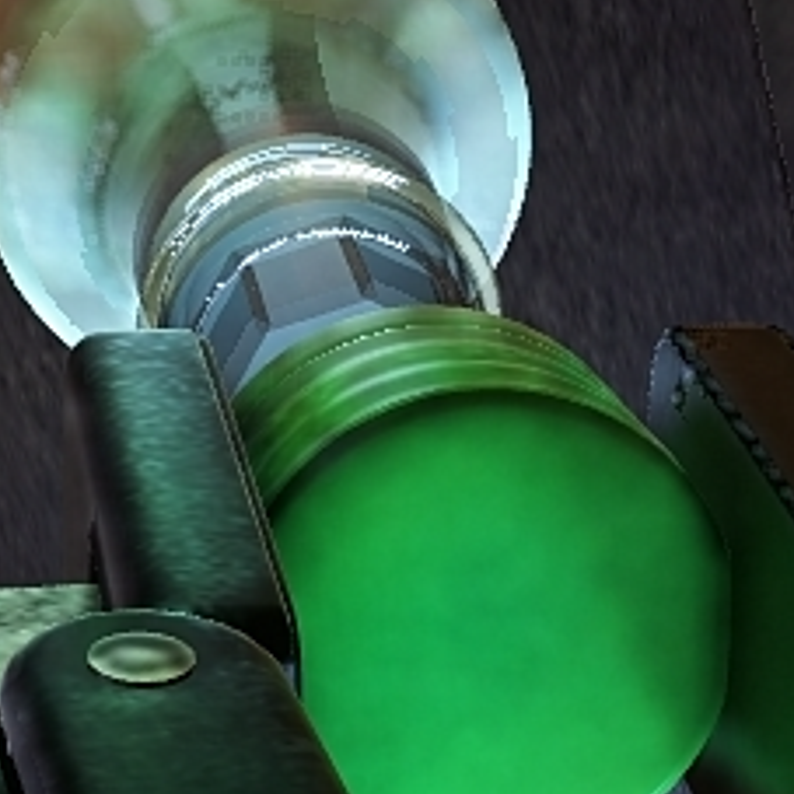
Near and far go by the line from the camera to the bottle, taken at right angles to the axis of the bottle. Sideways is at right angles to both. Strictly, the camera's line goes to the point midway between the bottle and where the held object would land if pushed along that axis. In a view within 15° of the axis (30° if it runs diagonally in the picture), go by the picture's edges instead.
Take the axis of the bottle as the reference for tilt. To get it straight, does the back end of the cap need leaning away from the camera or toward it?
Away from the camera
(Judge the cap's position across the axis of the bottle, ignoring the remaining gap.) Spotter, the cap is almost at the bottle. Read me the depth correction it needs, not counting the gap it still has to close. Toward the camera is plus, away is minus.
-6.9 mm
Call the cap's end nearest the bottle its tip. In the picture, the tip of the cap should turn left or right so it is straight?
right
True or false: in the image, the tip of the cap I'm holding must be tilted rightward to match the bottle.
True
